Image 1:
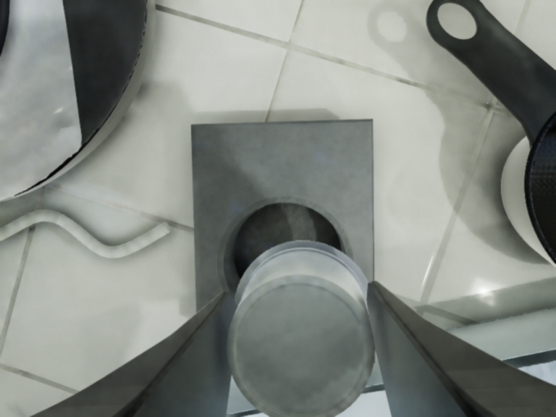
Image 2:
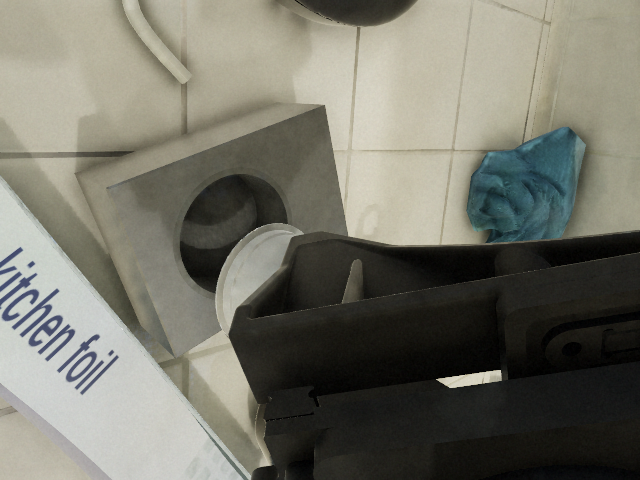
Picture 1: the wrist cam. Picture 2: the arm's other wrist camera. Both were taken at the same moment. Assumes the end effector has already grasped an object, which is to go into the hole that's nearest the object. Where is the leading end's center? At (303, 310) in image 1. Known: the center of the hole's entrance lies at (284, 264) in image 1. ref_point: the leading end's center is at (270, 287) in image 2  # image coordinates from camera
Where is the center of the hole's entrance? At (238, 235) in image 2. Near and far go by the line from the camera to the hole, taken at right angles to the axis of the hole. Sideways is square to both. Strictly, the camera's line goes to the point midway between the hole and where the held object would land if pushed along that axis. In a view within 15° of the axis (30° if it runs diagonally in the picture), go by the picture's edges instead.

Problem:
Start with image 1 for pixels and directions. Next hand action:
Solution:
Tilt the object's tail end 5° toward the bottom of the picture, pivoting on its leading end. Move the object 8.8 mm to the left and 10.3 mm toward the top of the picture. Then guide it straight in.
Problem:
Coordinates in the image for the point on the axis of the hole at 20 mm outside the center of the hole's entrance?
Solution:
(282, 273)
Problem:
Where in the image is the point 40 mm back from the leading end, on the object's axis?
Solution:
(299, 342)
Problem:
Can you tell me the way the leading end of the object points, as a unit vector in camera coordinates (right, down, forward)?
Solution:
[0.09, 0.03, 1.00]
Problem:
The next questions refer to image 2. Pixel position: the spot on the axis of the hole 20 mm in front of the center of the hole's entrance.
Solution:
(262, 246)
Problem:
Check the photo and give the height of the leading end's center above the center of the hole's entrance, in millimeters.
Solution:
36.9 mm
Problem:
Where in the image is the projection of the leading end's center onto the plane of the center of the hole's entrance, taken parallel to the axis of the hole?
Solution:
(223, 262)
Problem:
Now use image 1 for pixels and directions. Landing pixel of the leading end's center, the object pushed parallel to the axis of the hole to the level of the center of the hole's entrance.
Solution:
(303, 287)
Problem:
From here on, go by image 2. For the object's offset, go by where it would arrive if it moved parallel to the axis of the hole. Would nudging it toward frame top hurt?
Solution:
No
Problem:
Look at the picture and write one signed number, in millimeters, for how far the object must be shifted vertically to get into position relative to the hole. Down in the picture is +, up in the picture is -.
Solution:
-13.5 mm
